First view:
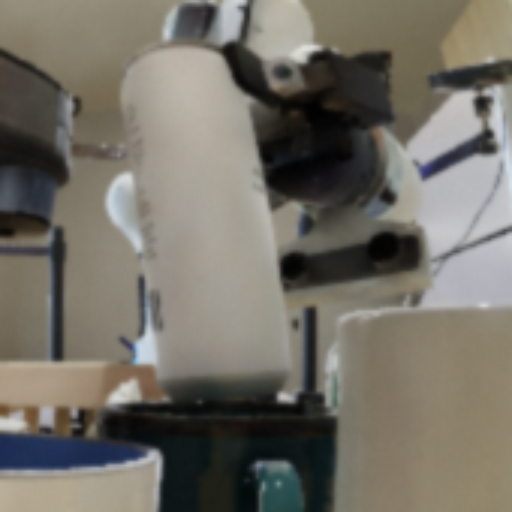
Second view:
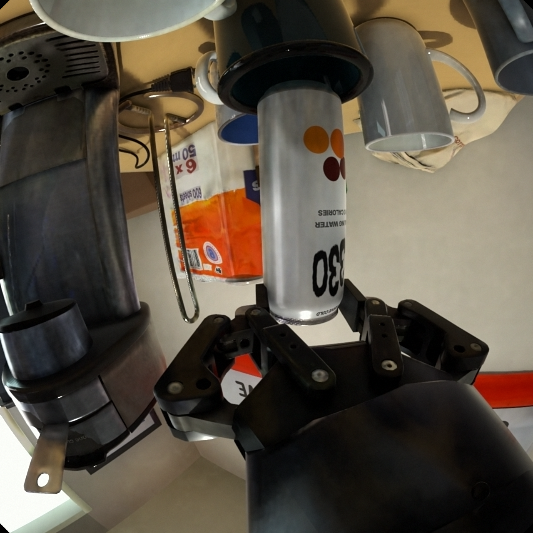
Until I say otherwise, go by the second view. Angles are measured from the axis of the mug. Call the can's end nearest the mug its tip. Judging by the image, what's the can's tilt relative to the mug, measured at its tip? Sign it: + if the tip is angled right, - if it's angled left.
6°

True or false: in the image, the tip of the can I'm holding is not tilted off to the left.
True
